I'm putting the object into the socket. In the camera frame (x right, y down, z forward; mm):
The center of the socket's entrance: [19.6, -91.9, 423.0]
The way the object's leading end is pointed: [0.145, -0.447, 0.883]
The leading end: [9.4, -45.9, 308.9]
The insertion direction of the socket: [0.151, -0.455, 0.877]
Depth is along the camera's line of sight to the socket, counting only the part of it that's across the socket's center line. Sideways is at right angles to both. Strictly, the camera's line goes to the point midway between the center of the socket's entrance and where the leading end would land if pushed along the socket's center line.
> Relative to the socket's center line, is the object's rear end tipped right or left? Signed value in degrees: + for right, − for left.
0
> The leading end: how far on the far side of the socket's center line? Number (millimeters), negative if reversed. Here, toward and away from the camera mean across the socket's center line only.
-13.9
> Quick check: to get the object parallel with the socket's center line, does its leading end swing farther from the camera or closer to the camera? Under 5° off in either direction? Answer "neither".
neither
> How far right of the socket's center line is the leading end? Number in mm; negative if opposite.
3.8
